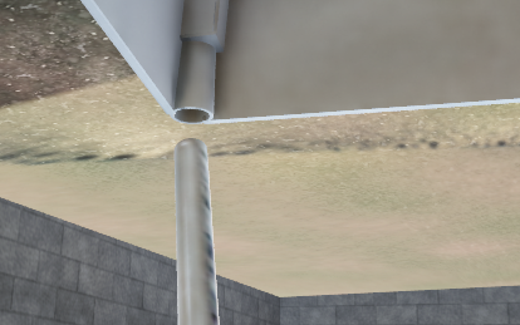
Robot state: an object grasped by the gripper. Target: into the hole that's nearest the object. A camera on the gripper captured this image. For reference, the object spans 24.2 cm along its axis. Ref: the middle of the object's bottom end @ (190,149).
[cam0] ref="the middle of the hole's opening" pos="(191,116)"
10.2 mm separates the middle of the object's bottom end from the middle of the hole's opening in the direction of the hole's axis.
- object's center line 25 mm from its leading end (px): (192,191)
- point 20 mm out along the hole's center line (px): (189,161)
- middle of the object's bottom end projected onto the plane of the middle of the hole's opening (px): (191,127)
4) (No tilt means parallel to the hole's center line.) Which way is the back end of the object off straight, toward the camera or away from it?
Toward the camera, by 27°.
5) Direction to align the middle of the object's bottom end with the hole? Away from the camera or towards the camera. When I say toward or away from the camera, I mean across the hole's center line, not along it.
towards
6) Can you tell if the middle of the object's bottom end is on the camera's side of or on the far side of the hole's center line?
far side
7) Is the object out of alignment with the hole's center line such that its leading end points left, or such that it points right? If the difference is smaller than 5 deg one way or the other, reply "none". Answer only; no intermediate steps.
none
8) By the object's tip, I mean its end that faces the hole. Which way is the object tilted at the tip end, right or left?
Left
